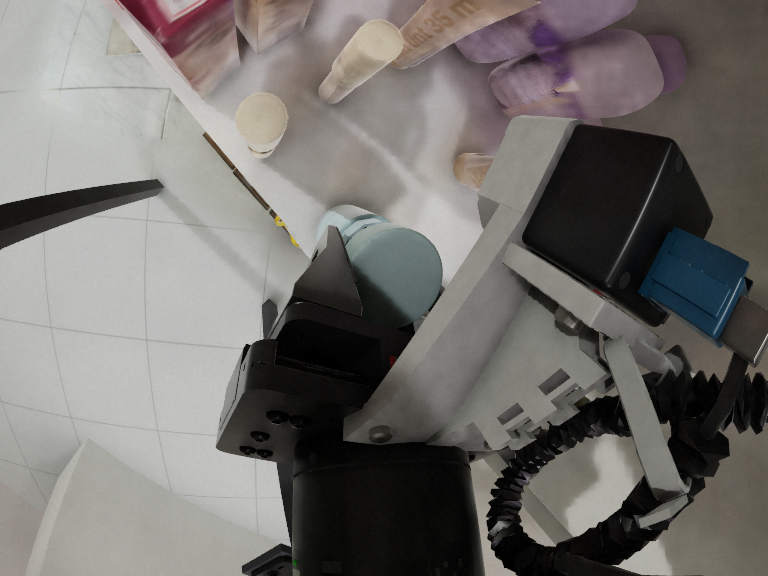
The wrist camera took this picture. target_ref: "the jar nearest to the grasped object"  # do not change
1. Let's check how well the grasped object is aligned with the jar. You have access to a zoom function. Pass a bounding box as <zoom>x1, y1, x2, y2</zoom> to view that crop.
<zoom>290, 170, 460, 340</zoom>
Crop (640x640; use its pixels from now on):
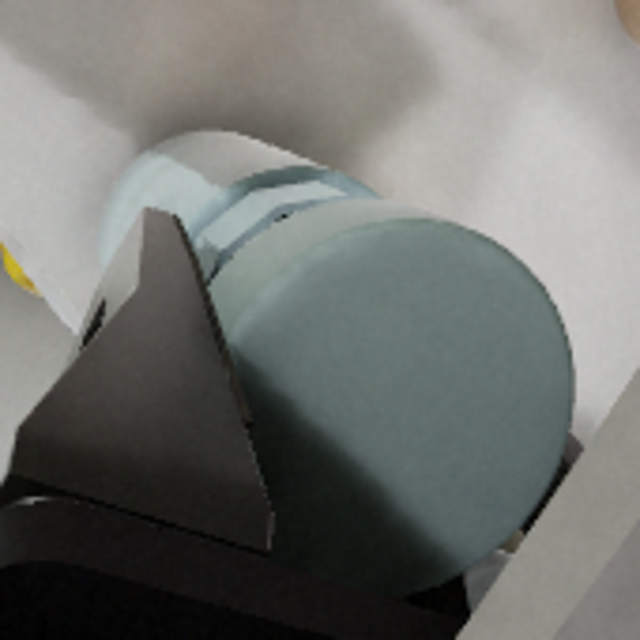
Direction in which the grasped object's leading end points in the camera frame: [-0.33, -0.32, 0.89]
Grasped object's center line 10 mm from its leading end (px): (383, 403)
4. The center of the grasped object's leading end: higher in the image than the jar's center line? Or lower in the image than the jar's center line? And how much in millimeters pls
Higher, 0.5 mm
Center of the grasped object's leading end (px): (352, 377)
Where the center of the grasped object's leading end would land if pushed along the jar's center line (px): (292, 329)
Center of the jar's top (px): (325, 330)
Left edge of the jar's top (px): (192, 342)
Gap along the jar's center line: 23.2 mm
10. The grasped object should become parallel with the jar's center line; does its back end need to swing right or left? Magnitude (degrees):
0 deg
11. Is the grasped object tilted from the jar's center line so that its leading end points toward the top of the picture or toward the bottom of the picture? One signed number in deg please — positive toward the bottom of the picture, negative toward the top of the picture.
0
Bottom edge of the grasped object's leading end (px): (352, 544)
